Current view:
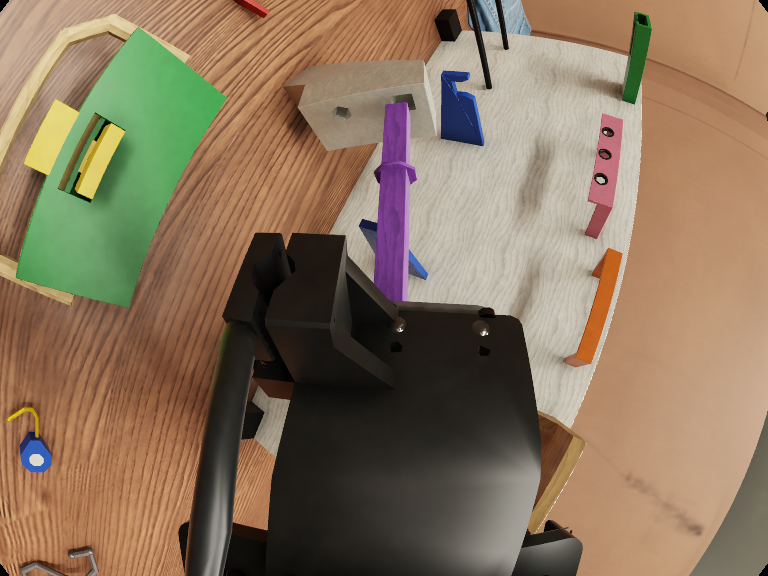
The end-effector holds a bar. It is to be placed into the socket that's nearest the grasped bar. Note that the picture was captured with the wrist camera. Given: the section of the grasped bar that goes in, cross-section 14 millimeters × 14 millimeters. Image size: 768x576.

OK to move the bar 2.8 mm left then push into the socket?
Not yet. That move goes the wrong way. Twist the bar 3 degrees counterclockwise, as seen from its back end. Move the bar 2.8 mm right. Then push it straight in.
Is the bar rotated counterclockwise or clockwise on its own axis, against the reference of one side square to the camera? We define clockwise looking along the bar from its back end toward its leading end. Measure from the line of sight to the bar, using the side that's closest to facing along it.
Counterclockwise
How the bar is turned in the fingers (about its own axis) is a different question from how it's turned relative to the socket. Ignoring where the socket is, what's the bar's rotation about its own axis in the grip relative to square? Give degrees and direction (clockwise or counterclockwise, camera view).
13° counterclockwise
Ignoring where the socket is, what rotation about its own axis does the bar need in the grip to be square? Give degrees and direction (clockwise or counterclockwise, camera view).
13° clockwise
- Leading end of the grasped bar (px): (398, 110)
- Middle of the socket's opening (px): (402, 103)
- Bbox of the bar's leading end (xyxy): [385, 101, 410, 118]
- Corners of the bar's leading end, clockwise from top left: (385, 104), (406, 101), (410, 116), (389, 118)
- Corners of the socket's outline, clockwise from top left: (389, 96), (411, 93), (416, 109), (394, 112)
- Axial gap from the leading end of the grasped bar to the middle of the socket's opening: 8.3 mm
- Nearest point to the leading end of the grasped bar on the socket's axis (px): (402, 111)
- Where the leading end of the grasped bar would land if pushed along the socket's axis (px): (398, 102)
